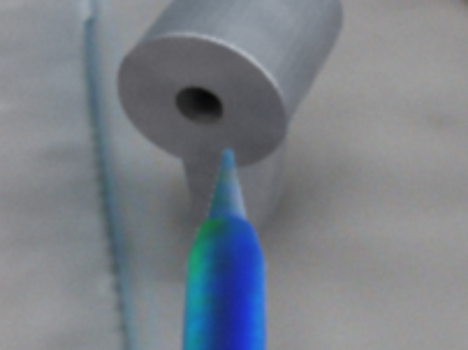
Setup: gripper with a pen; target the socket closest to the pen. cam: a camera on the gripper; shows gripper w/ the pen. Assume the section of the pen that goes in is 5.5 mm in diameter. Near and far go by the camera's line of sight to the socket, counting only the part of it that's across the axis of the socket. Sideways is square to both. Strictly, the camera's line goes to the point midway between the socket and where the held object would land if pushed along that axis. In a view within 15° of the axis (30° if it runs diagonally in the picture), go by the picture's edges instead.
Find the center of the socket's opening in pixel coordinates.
(199, 105)
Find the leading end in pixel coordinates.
(227, 152)
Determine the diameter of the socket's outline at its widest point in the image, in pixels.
50 px
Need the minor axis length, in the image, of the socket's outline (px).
34 px
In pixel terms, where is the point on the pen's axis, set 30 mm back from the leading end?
(224, 295)
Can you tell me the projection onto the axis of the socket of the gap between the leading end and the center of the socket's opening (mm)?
8.3 mm
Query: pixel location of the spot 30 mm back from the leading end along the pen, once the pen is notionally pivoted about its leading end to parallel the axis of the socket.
(155, 285)
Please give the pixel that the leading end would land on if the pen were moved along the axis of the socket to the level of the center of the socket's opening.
(244, 122)
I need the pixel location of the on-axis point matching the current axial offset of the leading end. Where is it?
(180, 134)
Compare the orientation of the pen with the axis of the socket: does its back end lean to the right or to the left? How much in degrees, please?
right, 18°
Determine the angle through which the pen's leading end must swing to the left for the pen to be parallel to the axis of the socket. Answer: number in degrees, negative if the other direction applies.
-18
